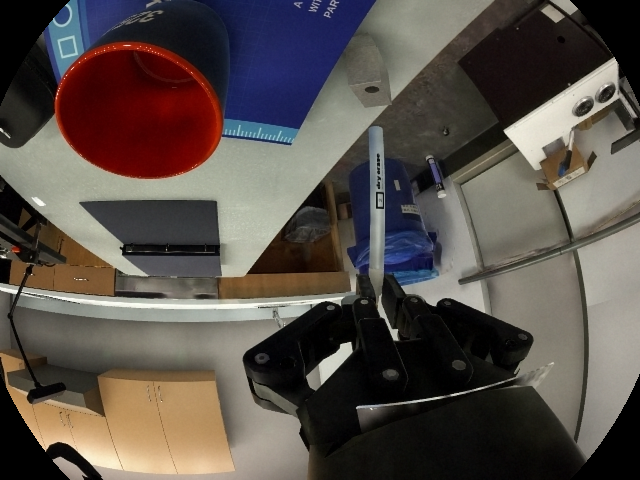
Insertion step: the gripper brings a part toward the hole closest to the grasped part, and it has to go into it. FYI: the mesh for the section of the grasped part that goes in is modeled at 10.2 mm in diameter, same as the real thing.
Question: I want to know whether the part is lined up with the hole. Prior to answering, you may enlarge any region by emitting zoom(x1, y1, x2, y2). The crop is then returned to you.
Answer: zoom(300, 70, 430, 200)
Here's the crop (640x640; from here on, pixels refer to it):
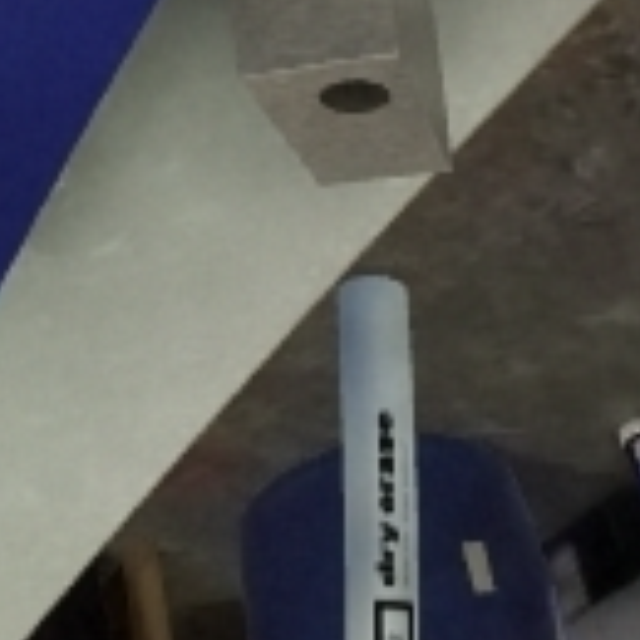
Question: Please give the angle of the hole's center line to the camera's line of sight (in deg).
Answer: 61 degrees
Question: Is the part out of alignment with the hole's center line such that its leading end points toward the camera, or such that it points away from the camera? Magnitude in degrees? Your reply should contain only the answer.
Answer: away, 5 degrees
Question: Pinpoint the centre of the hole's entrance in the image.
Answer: (354, 97)
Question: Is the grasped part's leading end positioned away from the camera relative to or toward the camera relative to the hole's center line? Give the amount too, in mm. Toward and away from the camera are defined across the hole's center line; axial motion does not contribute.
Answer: toward, 1.6 mm
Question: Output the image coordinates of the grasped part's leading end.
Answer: (371, 287)
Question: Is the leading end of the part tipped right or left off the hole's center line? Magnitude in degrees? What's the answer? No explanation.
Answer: 0 degrees
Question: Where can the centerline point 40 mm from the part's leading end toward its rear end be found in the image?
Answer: (381, 548)
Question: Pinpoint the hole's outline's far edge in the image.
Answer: (356, 113)
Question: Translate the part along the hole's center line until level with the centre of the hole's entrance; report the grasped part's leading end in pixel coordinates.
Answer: (356, 92)
